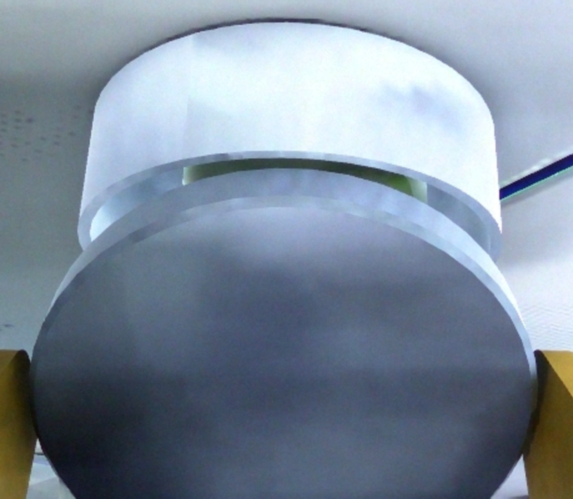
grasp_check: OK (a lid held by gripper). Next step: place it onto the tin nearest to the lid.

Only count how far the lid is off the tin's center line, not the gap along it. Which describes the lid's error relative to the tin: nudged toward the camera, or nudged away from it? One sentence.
It's nudged toward the camera.
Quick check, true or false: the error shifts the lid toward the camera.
True
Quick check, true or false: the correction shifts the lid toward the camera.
False
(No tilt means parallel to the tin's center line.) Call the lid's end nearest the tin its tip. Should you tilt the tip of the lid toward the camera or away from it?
toward
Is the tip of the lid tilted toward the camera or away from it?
away
